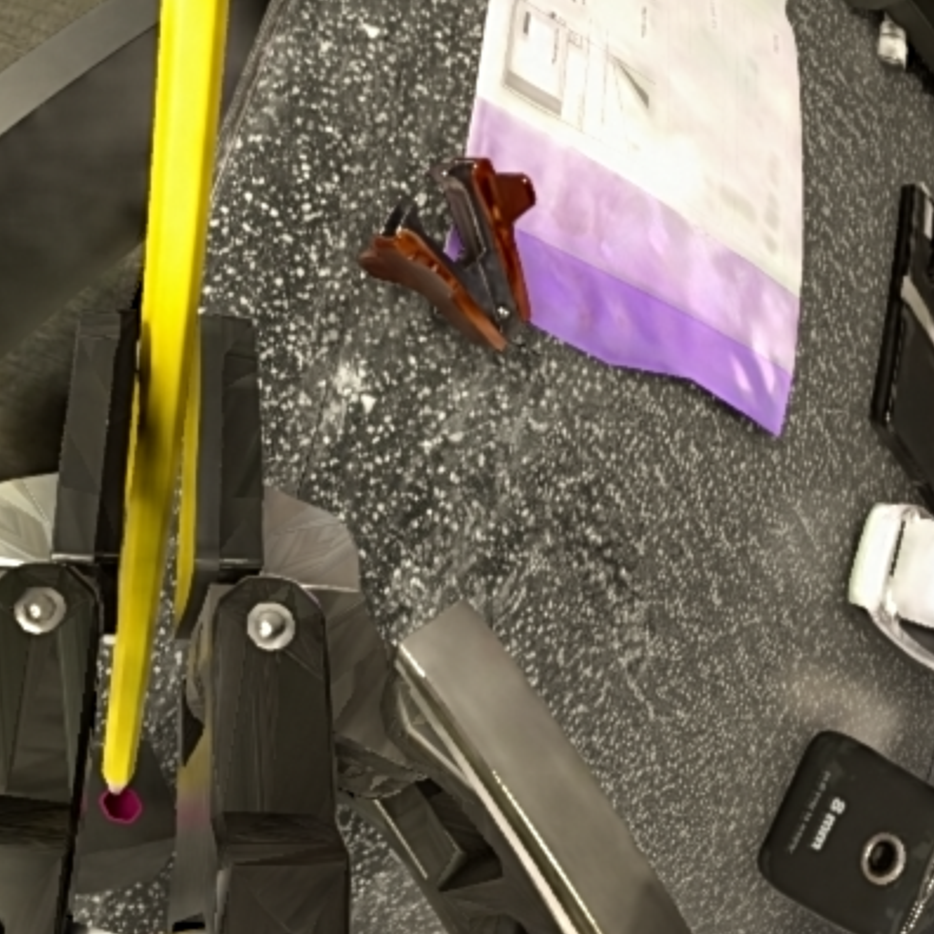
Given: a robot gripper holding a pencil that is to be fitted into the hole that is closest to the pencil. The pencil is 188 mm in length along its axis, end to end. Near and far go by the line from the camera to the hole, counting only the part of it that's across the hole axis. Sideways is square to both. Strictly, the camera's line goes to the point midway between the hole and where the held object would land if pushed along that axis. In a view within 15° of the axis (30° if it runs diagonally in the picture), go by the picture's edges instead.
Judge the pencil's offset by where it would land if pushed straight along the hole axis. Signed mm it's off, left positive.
2 mm
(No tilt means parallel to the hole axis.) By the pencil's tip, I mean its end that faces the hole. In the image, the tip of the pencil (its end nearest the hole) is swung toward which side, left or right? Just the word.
right
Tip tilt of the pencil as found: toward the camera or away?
As found, the tip is tilted 8° away from the camera.
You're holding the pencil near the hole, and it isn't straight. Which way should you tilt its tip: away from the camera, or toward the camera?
toward
